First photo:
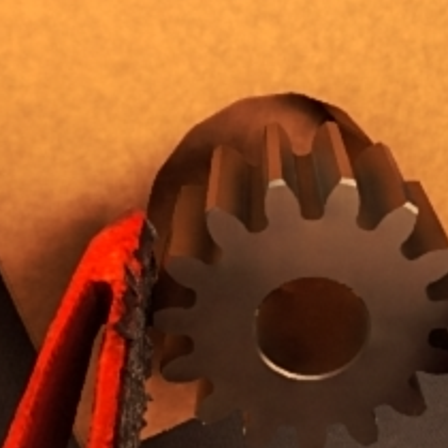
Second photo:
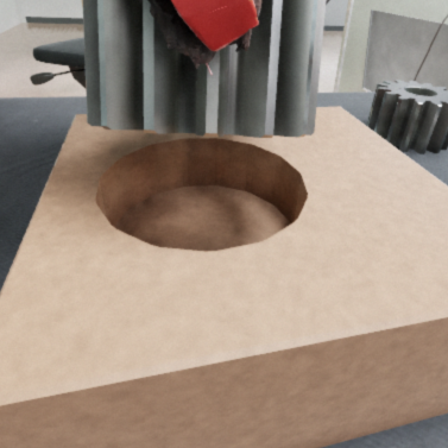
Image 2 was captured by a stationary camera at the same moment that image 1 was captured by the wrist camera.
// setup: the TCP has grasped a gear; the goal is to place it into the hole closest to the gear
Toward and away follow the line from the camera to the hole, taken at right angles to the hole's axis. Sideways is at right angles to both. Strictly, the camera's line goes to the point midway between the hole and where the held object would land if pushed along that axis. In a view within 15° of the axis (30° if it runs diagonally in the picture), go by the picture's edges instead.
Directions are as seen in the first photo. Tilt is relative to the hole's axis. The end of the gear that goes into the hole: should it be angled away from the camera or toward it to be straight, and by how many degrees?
Toward the camera, 13.5°
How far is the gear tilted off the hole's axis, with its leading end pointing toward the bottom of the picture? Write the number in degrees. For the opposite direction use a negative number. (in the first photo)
-15.2
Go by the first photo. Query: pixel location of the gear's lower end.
[301, 249]
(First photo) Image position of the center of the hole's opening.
[271, 221]
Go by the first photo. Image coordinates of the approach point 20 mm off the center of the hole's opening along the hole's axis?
[320, 269]
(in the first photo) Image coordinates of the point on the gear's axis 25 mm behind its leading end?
[311, 328]
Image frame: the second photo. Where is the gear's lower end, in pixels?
[204, 128]
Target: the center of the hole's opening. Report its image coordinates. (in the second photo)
[204, 180]
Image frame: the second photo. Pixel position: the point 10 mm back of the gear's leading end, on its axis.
[206, 76]
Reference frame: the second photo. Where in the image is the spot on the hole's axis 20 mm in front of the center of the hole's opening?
[204, 89]
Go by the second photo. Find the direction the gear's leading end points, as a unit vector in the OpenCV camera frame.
[-0.05, 0.98, 0.20]
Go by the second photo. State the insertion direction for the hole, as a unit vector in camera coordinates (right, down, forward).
[-0.06, 0.85, 0.53]
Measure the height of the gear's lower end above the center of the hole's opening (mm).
12.2 mm
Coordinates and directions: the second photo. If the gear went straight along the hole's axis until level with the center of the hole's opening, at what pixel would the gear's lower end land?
[204, 181]
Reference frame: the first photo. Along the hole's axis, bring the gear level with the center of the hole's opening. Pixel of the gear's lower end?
[273, 221]
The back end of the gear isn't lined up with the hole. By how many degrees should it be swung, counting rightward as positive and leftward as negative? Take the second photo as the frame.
-1.6°
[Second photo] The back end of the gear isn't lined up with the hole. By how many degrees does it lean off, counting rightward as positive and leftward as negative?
+1.6°
